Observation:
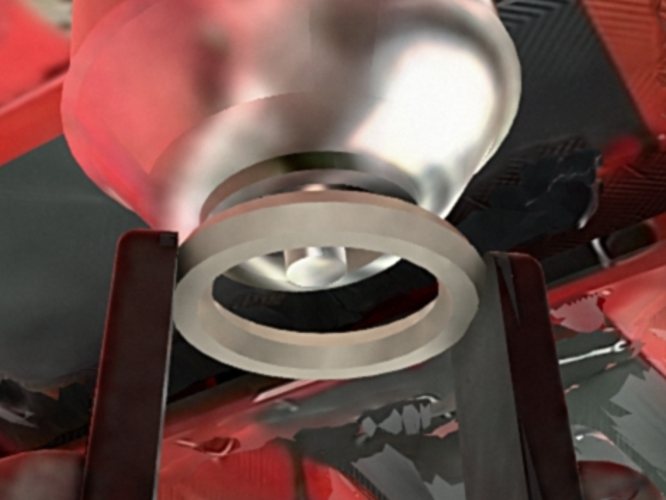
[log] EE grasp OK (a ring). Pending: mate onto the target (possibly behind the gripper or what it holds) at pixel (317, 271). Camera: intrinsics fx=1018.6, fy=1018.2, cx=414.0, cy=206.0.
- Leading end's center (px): (326, 276)
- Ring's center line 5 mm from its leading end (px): (326, 310)
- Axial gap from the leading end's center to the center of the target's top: 2.7 mm
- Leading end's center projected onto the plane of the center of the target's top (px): (324, 258)
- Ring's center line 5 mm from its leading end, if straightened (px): (330, 310)
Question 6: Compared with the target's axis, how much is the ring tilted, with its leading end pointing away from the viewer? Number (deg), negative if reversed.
1
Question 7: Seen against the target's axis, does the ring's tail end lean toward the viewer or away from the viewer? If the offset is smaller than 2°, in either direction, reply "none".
none
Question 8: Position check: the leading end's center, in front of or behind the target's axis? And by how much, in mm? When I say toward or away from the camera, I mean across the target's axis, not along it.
In front, 3.2 mm
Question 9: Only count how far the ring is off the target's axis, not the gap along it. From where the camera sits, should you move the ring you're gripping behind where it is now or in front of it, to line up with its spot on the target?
Behind
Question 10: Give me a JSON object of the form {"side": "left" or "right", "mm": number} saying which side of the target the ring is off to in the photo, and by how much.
{"side": "right", "mm": 1.1}
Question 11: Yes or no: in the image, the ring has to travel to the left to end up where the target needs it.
Yes
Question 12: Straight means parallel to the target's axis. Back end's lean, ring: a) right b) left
b
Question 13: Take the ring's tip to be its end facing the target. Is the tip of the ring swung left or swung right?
It's swung right.
